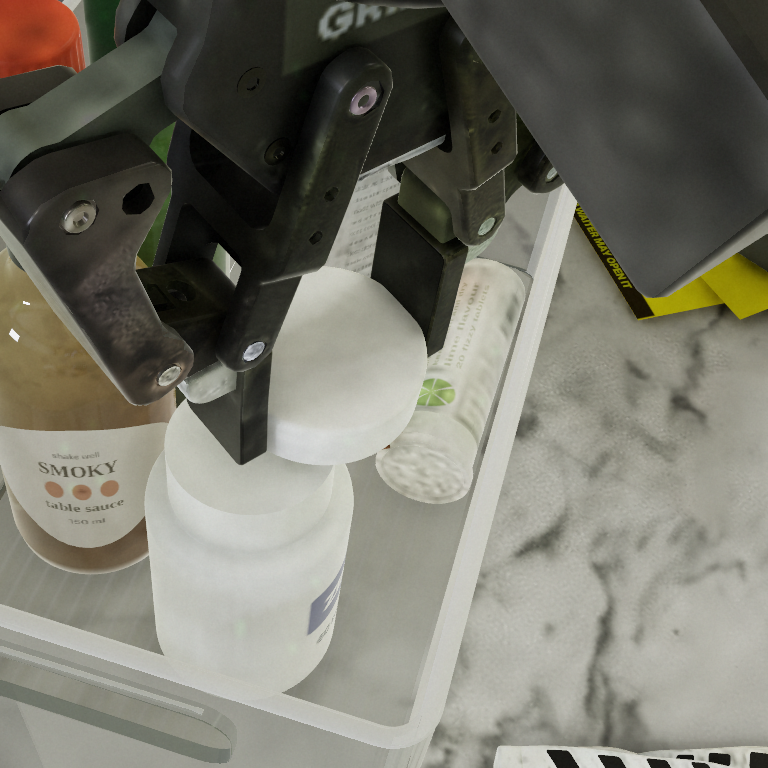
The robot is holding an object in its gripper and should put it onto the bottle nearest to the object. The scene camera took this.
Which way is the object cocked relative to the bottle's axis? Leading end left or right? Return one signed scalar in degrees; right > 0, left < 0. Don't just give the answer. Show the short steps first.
Leading end at (318, 378)
10 mm back along its center line: (323, 353)
If it were straight, that would be at (320, 351)
The difference has a component of 2.4 px right
At about 4.44 px/mm, that's 2.4 / 4.44 = 0.5 mm
Its back end leans asin(0.5 / 10) = 3° that way, so its leading end points left
So: -3
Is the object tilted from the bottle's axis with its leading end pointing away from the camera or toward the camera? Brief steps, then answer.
If it were straight, the object would be seen about 38° from end-on
It's seen about 35° from end-on
Its back end leans 38 - 35 = 3° toward the camera, so its leading end points away from the camera
So: away
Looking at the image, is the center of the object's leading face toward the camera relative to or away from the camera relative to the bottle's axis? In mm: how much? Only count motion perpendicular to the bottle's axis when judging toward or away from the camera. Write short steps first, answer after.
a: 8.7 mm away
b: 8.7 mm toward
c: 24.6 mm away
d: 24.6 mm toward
Leading end at (318, 378), bottle at (251, 441)
Gap along the axis ≈ 14.3 mm
Pushed straight on, it lands at (315, 414)
Its miss has a component of 29.6 px away from the camera
Scale that way ≈ 3.41 px/mm
Offset = 29.6 / 3.41 = 8.7 mm
So: a
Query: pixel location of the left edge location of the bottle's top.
(163, 436)
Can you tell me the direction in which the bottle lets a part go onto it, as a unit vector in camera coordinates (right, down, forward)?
[-0.10, 0.61, 0.79]
